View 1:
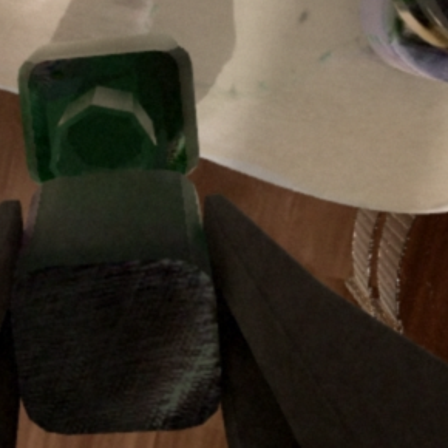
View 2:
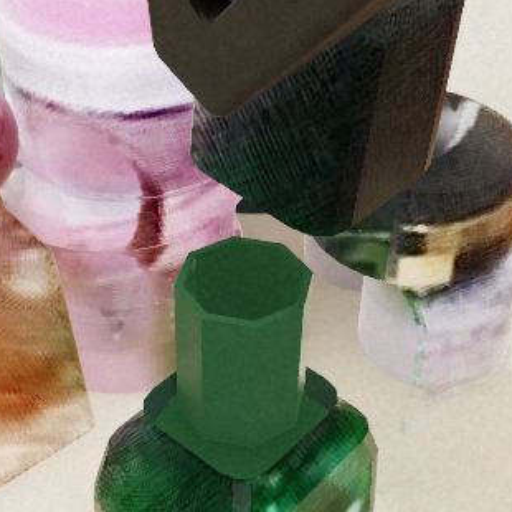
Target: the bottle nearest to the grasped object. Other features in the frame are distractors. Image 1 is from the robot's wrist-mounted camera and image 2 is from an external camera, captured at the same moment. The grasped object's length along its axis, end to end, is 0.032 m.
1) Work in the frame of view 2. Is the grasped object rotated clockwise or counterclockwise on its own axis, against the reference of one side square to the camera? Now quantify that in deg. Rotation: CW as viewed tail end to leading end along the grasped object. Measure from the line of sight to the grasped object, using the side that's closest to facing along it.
34° clockwise
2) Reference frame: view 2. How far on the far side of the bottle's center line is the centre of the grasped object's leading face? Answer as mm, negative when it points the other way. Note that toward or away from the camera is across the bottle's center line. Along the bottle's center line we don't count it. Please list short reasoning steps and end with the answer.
View 2: leading end at x=311, y=155, bottle at x=244, y=279
View 1: leading end at x=117, y=248, bottle at x=102, y=157
Let g be the gap along the axis, d the offset away from view 2's camera, and s the offset to the right in view 2
s ≈ 9.7 mm
In view 2 it looks 18.7 mm out along the axis: 0.76 g + 0.65 d - 0.02 s = 18.7
In view 1 it looks 15.8 mm out along the axis: 0.24 g - 0.76 d + 0.6 s = 15.8
Solving: g = 28.4 mm, d = -4.2 mm
So: -4.2
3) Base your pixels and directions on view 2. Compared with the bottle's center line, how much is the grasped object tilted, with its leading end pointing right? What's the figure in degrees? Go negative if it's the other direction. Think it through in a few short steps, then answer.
Leading end at x=311, y=155
10 mm back along its center line: x=319, y=100
If it were straight, that would be at x=315, y=97
The difference has a component of 4.1 px right
At about 6.94 px/mm, that's 4.1 / 6.94 = 0.6 mm
Its tail end leans asin(0.6 / 10) = 3° that way, so its leading end points left
So: -3
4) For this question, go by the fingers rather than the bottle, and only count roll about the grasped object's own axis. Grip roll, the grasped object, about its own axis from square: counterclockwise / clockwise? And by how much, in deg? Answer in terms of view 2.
3° counterclockwise
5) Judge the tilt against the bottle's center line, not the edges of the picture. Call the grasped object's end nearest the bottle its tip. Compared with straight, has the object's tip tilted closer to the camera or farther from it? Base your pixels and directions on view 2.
Farther from the camera.
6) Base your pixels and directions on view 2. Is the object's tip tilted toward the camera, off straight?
No.
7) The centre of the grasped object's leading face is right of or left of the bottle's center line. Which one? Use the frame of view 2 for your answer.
Right
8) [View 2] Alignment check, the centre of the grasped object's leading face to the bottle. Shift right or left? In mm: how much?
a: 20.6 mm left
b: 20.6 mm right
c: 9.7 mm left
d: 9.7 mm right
c
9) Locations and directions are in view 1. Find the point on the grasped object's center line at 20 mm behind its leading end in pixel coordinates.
x=116, y=305
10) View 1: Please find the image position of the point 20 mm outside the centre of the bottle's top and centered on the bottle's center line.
x=99, y=182
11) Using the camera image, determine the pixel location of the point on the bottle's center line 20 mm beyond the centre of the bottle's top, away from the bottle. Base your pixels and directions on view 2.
x=246, y=183
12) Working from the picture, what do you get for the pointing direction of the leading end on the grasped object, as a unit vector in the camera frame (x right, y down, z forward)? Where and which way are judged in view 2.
[-0.11, 0.76, 0.64]
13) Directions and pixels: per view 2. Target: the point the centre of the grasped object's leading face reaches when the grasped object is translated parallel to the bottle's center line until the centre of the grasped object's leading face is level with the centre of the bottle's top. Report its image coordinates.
x=301, y=298
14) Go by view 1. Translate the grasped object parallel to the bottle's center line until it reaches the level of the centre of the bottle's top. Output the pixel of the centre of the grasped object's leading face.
x=119, y=201
